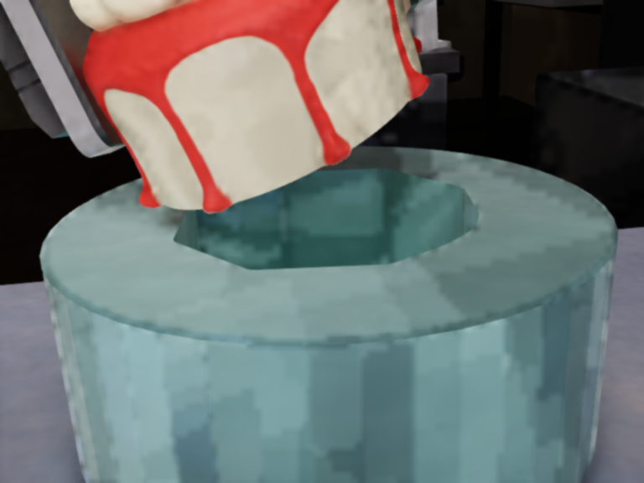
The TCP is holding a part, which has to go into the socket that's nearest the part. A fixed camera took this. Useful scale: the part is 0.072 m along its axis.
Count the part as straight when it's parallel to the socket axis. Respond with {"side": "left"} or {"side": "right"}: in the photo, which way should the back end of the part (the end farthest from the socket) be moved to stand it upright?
{"side": "right"}
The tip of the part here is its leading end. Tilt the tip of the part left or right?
Left
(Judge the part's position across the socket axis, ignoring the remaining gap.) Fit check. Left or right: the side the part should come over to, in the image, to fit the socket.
Right
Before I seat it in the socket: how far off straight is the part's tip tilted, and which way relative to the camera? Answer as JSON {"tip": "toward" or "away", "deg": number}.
{"tip": "away", "deg": 8}
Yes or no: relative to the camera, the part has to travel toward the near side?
No
